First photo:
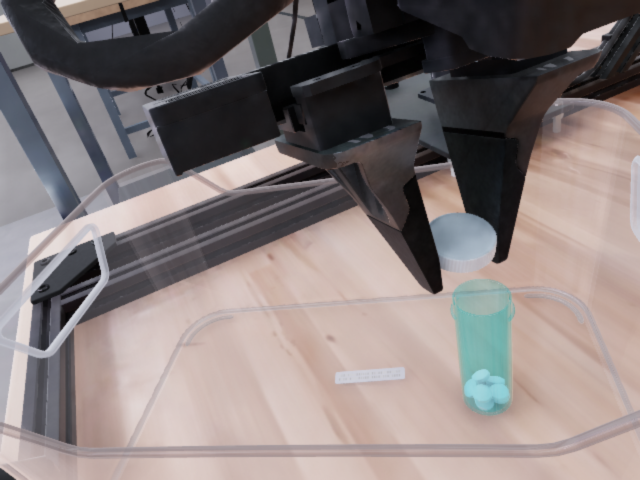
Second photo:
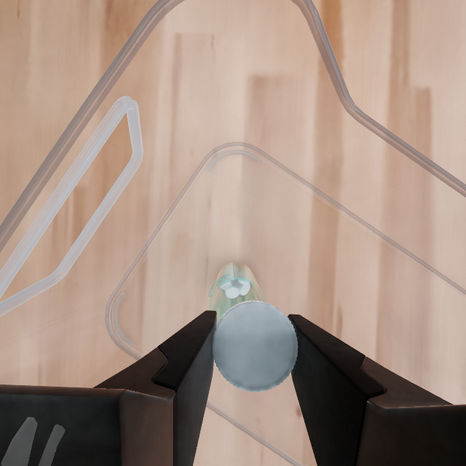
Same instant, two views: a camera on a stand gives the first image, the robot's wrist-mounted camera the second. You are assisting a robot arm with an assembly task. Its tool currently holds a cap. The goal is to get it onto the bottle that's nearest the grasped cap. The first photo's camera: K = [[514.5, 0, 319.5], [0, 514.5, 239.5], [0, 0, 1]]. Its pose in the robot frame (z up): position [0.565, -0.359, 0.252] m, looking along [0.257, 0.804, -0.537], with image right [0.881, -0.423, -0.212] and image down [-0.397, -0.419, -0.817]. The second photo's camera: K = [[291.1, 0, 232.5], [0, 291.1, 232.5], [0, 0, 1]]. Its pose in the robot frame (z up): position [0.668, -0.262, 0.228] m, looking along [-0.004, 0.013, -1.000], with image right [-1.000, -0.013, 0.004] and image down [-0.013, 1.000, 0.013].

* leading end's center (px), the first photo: [458, 247]
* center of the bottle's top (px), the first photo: [481, 296]
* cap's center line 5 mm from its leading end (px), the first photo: [459, 238]
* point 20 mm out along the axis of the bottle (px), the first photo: [479, 256]
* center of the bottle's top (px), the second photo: [237, 305]
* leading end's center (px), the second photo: [253, 341]
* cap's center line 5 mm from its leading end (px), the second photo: [254, 344]
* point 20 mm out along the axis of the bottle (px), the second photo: [238, 321]
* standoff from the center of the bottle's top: 23.5 mm
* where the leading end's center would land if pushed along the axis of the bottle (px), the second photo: [249, 319]
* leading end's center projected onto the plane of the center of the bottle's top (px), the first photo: [462, 294]

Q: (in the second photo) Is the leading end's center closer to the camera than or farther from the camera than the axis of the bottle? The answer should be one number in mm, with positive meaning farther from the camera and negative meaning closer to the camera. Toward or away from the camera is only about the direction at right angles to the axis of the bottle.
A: 6.1

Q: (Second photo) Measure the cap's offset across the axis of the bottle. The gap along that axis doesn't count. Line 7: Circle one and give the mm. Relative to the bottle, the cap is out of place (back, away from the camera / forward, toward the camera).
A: Back, away from the camera, 6.1 mm

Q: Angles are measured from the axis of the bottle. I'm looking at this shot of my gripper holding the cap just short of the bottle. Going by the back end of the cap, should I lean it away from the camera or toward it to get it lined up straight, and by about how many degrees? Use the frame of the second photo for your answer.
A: Away from the camera, 11°

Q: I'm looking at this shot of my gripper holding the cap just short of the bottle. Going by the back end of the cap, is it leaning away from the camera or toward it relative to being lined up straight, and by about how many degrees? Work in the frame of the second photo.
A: Toward the camera, 11°

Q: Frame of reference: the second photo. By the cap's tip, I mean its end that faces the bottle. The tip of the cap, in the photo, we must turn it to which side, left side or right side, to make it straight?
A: right

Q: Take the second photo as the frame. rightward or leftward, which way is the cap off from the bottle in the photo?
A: rightward

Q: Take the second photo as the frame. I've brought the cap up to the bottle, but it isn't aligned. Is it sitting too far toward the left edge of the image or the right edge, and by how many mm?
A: The right edge, 4.0 mm
